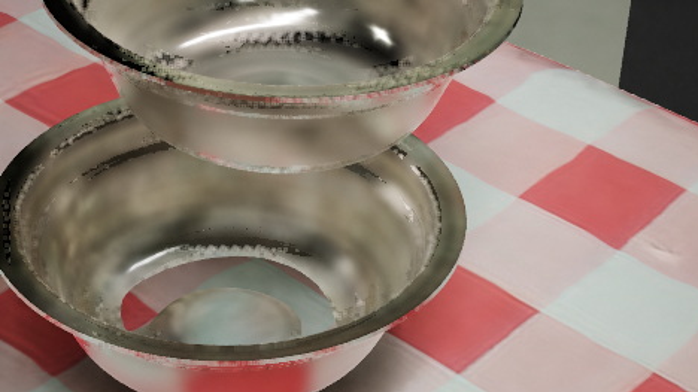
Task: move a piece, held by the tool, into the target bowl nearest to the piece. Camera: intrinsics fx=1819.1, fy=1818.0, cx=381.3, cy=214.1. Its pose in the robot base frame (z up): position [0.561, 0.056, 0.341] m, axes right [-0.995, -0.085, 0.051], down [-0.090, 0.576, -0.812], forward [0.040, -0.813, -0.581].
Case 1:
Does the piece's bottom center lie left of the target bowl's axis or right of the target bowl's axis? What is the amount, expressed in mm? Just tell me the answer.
14 mm right
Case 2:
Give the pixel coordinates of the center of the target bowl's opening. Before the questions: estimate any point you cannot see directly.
(226, 208)
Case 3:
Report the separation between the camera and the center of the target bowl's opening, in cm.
51.3 cm
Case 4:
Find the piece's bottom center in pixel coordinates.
(278, 106)
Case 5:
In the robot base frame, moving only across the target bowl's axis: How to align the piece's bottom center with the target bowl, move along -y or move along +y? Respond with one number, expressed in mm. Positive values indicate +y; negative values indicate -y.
32
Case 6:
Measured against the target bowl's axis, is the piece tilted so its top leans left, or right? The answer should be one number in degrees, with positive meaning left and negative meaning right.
-0.7
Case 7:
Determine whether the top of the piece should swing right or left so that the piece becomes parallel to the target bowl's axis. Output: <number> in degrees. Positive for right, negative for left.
-0.7
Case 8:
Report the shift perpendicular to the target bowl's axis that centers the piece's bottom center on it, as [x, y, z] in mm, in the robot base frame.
[10.2, 32.0, 0.0]
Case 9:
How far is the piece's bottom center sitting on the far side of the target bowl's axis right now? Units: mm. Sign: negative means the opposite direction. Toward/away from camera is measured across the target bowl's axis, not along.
30
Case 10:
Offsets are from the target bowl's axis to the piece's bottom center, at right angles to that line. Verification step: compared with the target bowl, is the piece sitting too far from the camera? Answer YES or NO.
YES
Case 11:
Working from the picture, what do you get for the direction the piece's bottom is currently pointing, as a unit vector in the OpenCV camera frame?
[-0.06, 0.82, 0.58]
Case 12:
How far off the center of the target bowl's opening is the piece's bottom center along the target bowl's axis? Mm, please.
15 mm
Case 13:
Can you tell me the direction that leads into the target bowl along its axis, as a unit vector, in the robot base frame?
[0.00, 0.00, -1.00]
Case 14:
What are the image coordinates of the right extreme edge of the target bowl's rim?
(439, 210)
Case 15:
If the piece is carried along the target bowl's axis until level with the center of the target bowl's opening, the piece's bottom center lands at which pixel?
(277, 148)
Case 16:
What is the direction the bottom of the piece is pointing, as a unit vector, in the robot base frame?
[0.01, 0.01, -1.00]
